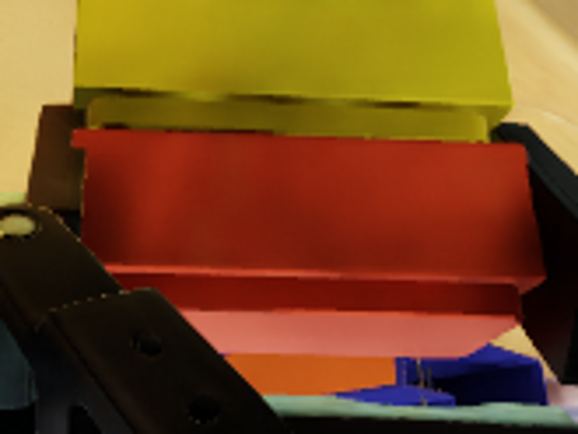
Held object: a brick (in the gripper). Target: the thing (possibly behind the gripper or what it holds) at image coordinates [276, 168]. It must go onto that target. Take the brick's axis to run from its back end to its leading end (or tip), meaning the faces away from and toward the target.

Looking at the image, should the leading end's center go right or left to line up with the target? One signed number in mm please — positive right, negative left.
-0.3
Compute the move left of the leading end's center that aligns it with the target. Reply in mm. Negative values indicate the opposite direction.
0.3
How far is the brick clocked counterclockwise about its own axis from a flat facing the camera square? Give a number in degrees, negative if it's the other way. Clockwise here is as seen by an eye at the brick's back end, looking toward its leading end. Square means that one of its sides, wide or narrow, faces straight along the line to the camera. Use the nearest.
-12
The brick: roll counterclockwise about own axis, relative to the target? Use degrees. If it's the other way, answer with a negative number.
0
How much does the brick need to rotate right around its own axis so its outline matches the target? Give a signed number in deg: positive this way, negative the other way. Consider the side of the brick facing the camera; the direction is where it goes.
0
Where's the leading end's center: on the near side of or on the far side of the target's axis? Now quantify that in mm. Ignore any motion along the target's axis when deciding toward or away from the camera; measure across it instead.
Near side, 0.1 mm
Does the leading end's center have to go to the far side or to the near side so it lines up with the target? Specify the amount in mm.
Far side, 0.1 mm
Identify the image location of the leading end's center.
[279, 174]
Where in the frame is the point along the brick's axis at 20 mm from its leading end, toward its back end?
[288, 307]
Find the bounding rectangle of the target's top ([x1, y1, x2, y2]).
[82, 124, 499, 207]
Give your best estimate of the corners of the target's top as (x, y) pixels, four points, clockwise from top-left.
[87, 124], [499, 143], [439, 207], [82, 190]
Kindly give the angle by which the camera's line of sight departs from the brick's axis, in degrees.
70 degrees
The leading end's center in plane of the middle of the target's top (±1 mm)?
Yes
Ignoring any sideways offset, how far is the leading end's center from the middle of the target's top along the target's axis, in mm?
0.9 mm
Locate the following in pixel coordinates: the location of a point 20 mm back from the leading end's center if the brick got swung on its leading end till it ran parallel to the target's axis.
[286, 306]
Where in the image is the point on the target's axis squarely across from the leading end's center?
[277, 174]
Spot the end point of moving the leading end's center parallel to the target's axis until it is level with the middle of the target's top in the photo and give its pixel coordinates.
[278, 168]
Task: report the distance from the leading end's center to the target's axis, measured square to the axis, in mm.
0.3 mm
